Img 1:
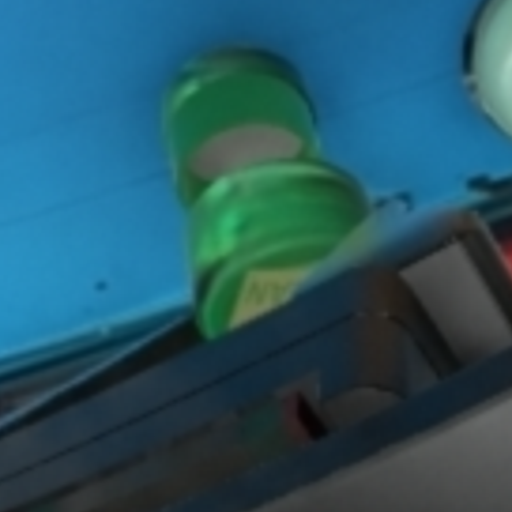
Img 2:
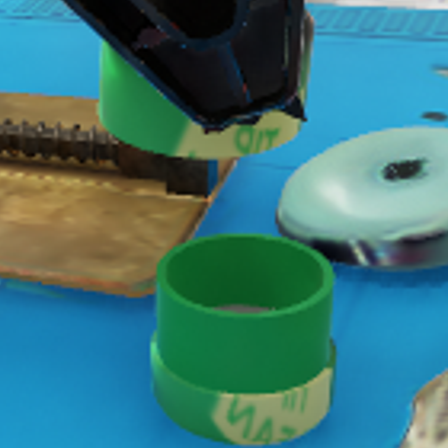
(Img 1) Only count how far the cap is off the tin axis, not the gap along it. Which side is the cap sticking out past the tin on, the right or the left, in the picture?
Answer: right

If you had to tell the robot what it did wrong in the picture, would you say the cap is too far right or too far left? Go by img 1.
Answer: I'd say it's too far right.

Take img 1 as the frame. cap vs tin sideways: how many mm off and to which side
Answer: 2.8 mm, right

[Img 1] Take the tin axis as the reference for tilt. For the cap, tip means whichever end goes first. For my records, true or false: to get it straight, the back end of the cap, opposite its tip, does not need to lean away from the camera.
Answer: True

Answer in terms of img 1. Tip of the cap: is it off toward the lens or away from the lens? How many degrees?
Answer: Toward the lens, 4°

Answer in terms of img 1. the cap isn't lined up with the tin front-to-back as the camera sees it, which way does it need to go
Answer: back, away from the camera

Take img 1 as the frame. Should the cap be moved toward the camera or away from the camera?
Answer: away from the camera

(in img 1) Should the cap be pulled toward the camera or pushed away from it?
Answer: pushed
